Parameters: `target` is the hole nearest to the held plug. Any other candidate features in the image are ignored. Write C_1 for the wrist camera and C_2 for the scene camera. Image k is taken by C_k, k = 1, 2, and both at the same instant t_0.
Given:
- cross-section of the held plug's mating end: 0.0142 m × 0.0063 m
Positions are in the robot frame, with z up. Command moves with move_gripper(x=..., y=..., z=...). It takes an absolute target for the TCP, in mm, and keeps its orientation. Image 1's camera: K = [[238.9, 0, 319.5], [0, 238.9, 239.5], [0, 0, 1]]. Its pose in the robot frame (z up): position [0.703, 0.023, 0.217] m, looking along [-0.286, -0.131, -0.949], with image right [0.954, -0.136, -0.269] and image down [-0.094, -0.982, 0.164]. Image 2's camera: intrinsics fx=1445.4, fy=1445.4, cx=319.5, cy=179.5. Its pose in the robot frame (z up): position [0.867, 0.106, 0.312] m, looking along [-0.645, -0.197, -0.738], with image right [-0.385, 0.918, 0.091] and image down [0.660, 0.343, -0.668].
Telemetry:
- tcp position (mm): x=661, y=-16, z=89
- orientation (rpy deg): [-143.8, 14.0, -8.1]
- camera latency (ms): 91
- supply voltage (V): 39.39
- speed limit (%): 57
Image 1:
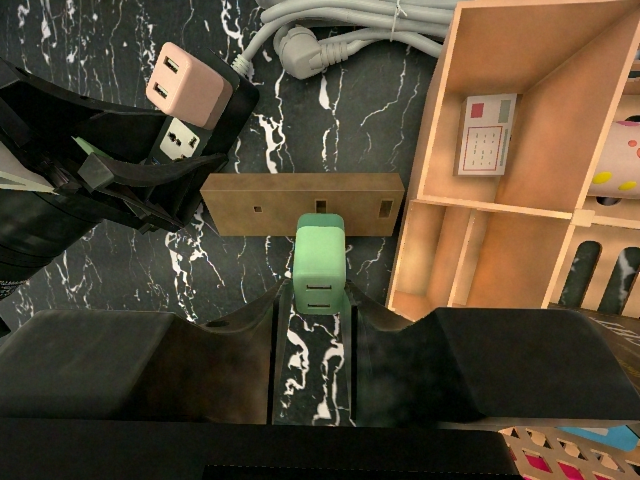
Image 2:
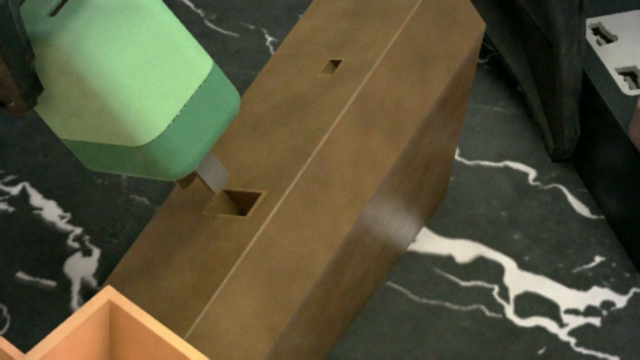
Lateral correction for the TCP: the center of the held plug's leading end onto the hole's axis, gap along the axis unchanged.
move_gripper(x=662, y=-13, z=92)
